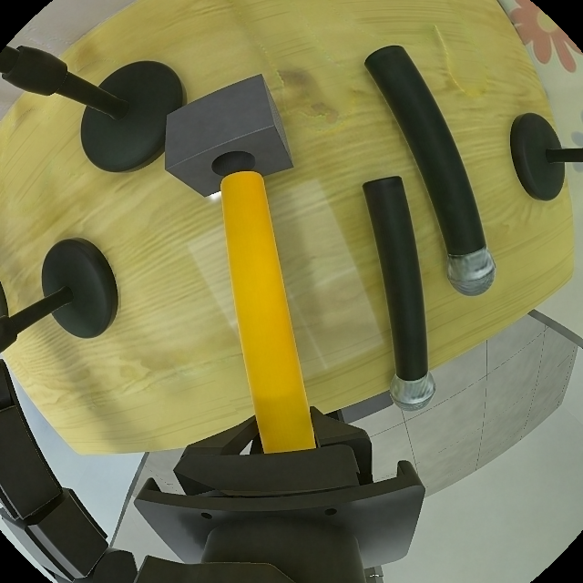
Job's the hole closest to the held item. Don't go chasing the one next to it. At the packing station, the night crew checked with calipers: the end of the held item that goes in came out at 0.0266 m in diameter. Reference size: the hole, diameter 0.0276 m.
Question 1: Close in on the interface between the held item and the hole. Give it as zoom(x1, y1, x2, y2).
zoom(130, 60, 450, 380)
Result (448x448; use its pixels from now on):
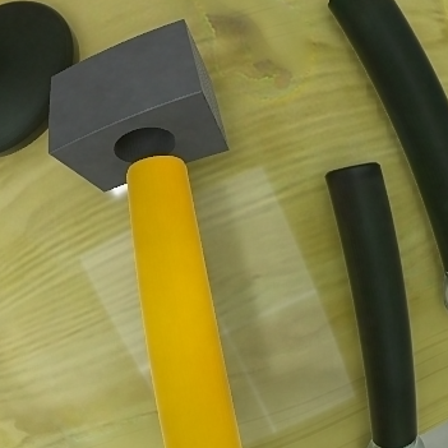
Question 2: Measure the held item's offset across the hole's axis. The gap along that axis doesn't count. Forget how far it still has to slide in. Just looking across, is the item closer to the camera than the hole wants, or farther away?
closer
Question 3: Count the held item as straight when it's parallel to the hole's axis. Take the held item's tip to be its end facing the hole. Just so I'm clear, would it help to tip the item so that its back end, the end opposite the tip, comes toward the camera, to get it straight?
Yes
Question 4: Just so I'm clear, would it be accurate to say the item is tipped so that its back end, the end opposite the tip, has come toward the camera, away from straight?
No
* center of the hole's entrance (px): (145, 146)
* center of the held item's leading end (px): (155, 166)
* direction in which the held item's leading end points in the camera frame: [-0.17, -0.98, -0.06]
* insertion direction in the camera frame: [-0.19, -0.98, 0.09]
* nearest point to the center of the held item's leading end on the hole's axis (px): (148, 173)
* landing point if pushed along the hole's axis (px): (151, 138)
